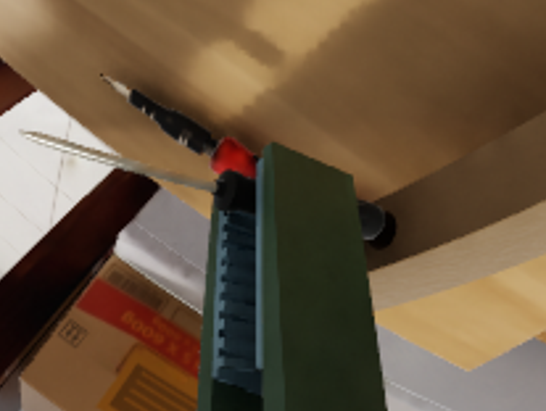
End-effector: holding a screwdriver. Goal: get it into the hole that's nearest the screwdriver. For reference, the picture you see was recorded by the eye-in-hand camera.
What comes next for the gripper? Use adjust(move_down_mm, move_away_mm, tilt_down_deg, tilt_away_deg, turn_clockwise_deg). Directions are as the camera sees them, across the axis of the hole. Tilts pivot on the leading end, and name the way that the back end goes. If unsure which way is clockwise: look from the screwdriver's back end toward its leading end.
adjust(1.7, -0.4, -5, 3, 0)
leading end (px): [374, 221]
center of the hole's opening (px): [381, 230]
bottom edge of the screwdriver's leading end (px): [369, 238]
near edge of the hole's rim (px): [395, 234]
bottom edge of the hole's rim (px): [375, 249]
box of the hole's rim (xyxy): [366, 211, 396, 249]
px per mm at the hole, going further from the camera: 2.6
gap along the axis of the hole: 3.3 mm
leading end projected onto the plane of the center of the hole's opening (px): [382, 224]
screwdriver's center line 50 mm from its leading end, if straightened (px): [215, 165]
